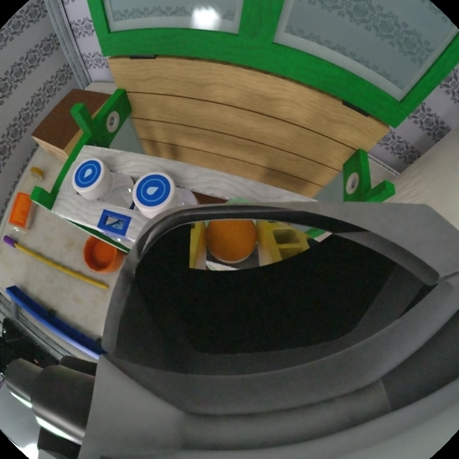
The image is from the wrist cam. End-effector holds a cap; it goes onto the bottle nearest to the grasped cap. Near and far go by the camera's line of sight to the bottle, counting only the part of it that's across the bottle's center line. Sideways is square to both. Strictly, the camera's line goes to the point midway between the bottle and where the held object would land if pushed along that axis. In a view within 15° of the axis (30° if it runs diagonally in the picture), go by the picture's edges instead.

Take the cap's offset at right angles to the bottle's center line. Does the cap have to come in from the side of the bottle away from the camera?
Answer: No

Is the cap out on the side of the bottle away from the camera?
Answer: No

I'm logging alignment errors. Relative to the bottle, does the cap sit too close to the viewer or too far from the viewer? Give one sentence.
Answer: It sits too close to the viewer.
